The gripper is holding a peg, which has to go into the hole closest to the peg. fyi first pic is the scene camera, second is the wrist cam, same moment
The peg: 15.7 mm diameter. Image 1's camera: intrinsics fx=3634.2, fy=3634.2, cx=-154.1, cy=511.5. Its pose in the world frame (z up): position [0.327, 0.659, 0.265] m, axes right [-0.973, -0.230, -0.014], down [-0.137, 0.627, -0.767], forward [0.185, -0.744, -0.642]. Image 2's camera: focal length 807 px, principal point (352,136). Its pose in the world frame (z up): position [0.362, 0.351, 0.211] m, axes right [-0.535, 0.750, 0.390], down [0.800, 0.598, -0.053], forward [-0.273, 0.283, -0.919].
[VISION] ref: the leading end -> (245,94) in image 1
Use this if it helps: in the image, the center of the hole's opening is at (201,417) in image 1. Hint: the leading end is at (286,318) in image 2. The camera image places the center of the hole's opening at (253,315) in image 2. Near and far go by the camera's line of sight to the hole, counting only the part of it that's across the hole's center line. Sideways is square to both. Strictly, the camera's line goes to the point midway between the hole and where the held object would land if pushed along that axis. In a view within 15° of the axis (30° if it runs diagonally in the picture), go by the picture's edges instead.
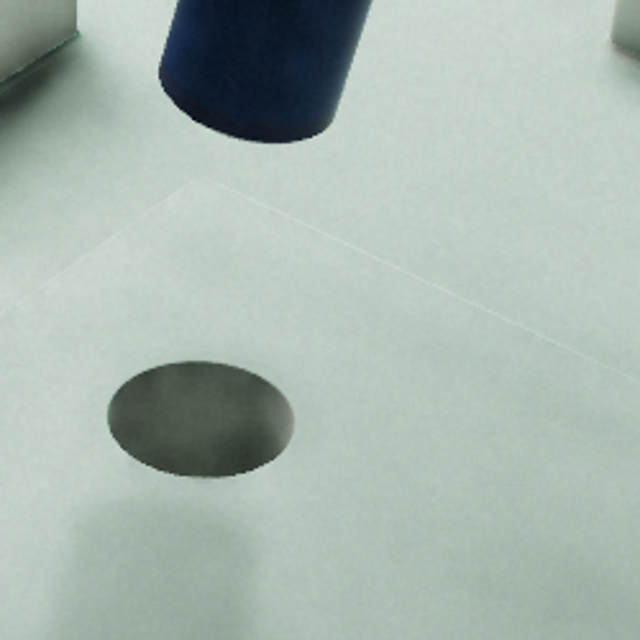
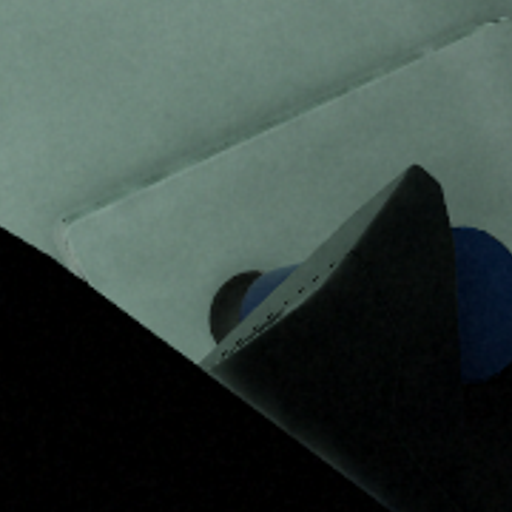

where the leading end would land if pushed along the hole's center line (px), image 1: (226,382)
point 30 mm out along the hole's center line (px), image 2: (306,344)
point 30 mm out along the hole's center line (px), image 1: (218,142)
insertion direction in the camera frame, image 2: [-0.39, 0.05, 0.92]

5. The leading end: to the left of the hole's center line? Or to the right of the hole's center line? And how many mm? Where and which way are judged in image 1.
2 mm right

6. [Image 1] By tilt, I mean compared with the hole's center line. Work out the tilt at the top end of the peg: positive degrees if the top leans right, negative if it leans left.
+11.1°

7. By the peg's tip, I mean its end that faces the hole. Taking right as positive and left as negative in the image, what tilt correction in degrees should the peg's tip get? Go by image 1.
11.1°
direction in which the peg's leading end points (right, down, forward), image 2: [-0.45, 0.23, 0.86]

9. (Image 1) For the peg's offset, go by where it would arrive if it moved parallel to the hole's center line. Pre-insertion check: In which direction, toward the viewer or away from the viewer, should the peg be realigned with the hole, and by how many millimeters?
Toward the viewer, 5 mm

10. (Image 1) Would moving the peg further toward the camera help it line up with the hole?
Yes
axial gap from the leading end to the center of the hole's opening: 31 mm
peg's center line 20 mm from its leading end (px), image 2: (344,313)
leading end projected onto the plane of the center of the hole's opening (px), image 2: (234,293)

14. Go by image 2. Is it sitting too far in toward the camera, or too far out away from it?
Too far in toward the camera

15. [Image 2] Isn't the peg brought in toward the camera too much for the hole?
Yes

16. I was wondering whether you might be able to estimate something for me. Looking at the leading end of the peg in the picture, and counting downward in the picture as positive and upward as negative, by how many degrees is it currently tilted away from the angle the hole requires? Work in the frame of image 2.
+11.1°

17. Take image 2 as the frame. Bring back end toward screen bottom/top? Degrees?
Toward screen bottom, 11.1°
